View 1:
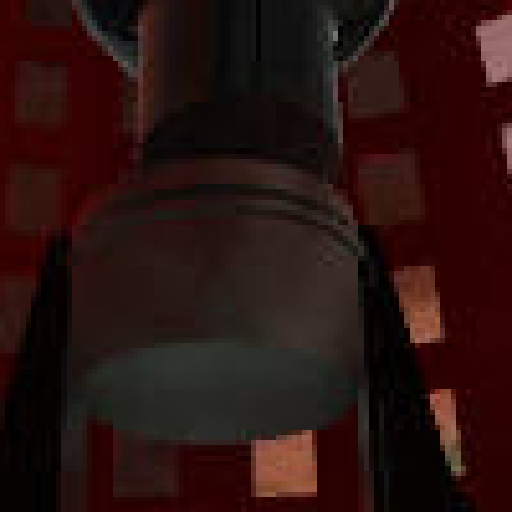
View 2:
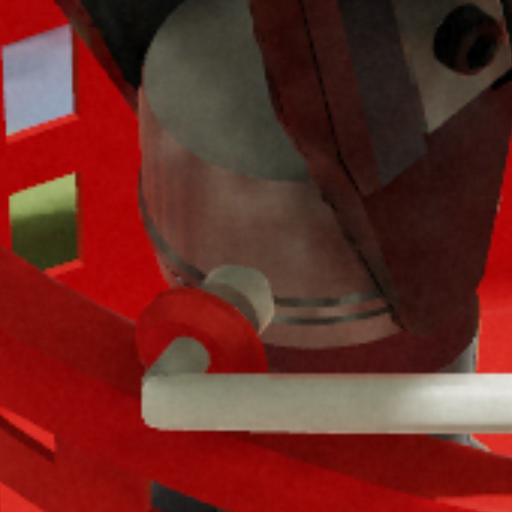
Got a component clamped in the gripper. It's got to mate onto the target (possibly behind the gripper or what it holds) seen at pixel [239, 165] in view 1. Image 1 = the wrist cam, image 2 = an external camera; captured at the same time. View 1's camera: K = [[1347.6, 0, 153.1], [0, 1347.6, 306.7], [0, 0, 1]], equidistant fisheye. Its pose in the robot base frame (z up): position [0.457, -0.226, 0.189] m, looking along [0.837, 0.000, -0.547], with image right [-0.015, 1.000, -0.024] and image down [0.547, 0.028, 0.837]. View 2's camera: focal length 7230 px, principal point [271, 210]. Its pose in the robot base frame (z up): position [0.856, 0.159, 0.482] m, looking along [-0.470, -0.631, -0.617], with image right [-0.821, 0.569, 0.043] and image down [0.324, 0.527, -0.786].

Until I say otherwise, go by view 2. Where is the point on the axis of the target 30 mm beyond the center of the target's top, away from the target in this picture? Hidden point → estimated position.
[369, 20]
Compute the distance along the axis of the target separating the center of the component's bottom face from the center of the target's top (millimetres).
7 mm
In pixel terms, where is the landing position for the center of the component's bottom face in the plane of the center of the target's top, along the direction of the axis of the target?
[319, 296]
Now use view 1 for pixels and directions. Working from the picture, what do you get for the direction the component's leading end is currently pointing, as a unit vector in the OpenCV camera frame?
[0.01, -0.90, 0.43]
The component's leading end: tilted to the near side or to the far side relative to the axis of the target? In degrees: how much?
Near side, 8°
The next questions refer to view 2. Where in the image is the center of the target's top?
[351, 305]
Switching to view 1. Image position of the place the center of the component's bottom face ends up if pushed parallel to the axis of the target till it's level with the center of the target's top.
[215, 174]
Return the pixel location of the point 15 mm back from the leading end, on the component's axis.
[217, 362]
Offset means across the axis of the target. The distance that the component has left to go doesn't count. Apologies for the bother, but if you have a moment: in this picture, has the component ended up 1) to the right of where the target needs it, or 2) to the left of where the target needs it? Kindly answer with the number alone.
2
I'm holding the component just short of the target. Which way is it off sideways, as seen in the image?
Left.
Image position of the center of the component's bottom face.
[215, 227]
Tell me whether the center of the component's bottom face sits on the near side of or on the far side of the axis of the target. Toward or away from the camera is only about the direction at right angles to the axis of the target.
Far side
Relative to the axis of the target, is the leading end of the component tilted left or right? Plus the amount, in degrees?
Left, 1°
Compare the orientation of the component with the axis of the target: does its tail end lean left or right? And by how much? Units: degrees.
Right, 1°
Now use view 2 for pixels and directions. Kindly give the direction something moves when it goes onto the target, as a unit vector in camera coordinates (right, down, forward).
[-0.04, 0.79, 0.62]
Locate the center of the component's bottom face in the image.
[323, 231]
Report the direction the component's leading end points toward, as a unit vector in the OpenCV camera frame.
[0.06, 0.72, 0.69]
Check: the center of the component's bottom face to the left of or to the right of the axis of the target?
Left
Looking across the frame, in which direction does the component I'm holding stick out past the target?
To the left.
